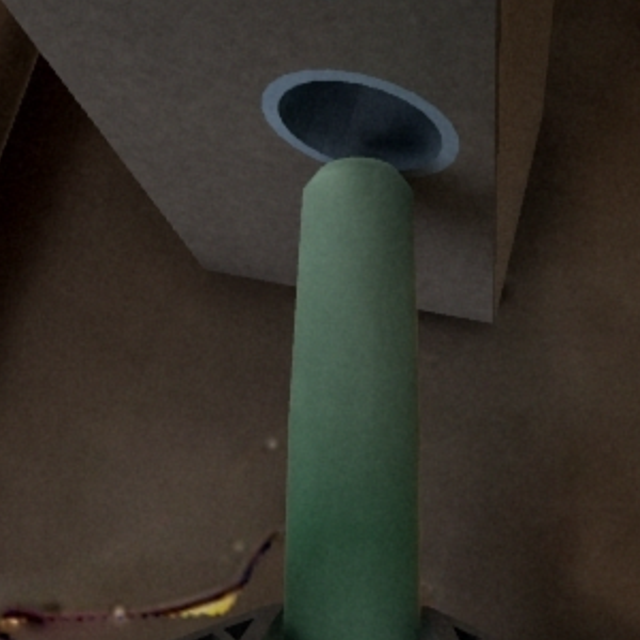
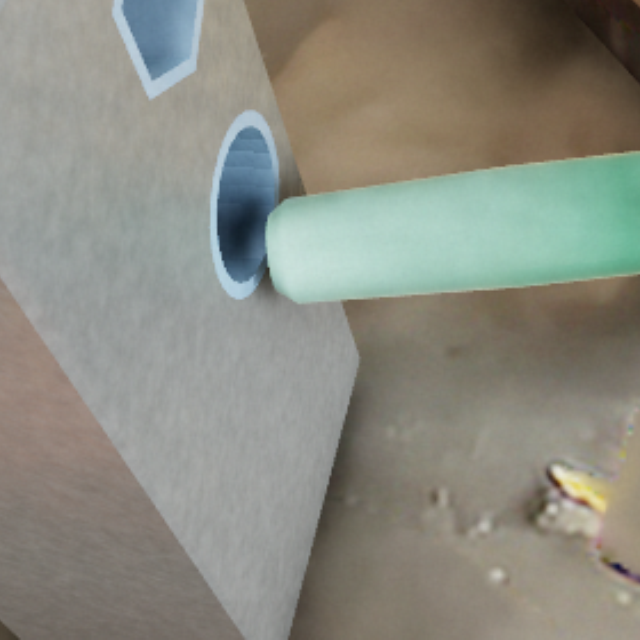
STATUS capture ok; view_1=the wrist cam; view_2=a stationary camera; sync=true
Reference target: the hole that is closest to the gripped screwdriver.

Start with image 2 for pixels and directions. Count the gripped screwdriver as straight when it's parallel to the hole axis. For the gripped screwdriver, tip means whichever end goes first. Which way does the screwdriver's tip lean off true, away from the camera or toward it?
Toward
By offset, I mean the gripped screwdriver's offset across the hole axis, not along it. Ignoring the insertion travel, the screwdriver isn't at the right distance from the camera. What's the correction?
Bring it closer to the camera.
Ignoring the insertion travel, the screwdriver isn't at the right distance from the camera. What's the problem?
It's too far from the camera.
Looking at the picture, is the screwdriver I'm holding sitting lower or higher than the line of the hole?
lower
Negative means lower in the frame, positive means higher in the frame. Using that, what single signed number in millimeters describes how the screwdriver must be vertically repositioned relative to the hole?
+6.1 mm
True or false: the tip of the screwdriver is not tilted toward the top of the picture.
True
